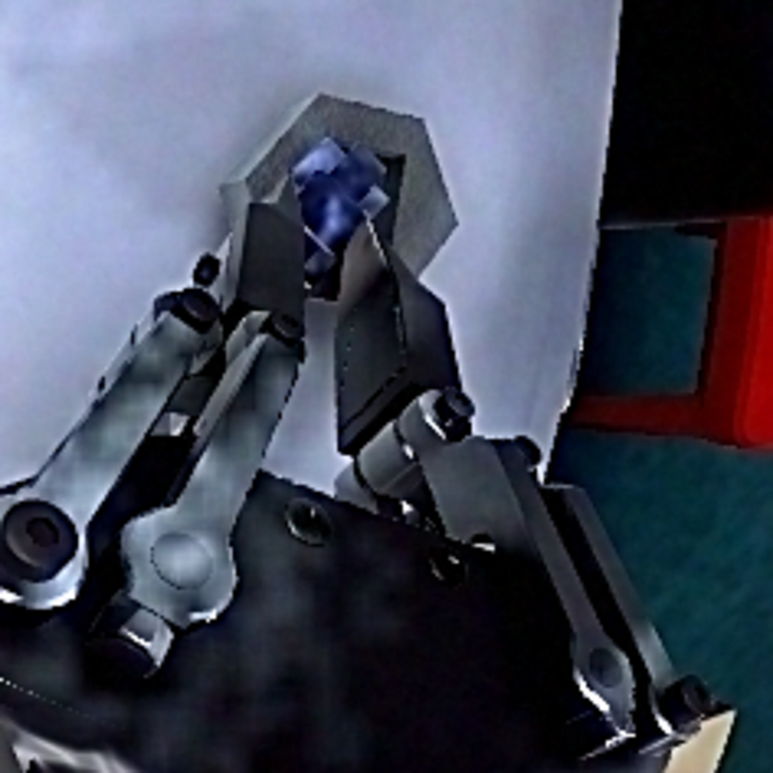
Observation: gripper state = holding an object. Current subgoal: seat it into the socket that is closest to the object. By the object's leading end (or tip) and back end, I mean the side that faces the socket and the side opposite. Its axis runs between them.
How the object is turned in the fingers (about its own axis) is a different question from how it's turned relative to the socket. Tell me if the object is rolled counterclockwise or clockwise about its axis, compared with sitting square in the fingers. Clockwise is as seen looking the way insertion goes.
clockwise
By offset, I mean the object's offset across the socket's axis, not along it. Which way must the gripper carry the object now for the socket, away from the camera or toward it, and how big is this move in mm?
Away from the camera, 12.4 mm.
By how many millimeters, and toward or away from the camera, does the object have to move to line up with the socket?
12.4 mm away from the camera.
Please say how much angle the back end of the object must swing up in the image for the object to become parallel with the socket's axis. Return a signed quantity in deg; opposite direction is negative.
0
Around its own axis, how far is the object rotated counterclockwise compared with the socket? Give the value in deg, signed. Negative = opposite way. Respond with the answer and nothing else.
-33
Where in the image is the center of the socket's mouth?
(357, 203)
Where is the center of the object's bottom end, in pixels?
(307, 213)
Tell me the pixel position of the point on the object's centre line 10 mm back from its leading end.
(323, 211)
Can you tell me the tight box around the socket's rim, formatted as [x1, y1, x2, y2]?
[306, 136, 406, 269]
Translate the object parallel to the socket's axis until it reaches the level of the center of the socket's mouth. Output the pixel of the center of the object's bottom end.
(306, 213)
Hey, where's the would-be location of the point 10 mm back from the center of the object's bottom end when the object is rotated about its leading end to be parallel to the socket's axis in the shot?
(322, 212)
